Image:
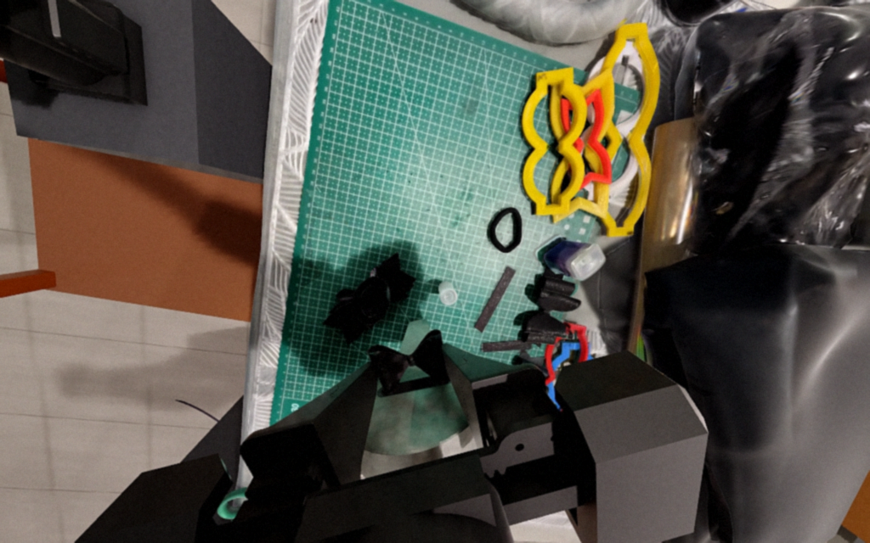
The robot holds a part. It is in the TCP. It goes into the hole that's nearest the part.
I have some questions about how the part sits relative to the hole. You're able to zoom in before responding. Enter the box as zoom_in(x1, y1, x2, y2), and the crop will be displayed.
zoom_in(360, 280, 510, 430)
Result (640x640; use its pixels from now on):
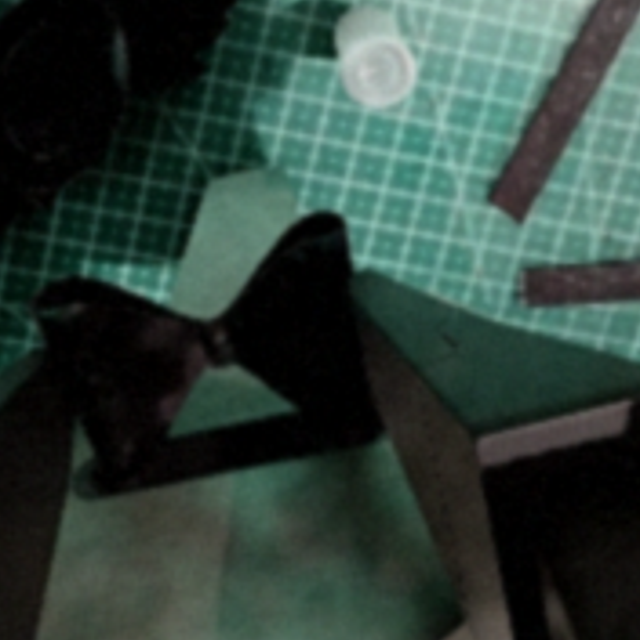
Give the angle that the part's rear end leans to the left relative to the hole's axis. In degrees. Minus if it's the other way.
1
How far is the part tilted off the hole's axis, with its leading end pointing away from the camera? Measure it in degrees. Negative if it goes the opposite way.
4
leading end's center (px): (238, 438)
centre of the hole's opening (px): (240, 446)
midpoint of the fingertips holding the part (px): (217, 324)
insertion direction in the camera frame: [0.19, 0.95, 0.23]
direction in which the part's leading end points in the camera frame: [0.20, 0.93, 0.30]
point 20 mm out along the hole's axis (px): (213, 337)
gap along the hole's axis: 1.5 mm
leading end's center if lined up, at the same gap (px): (238, 438)
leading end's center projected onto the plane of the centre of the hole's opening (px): (240, 446)
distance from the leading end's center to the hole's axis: 0.1 mm
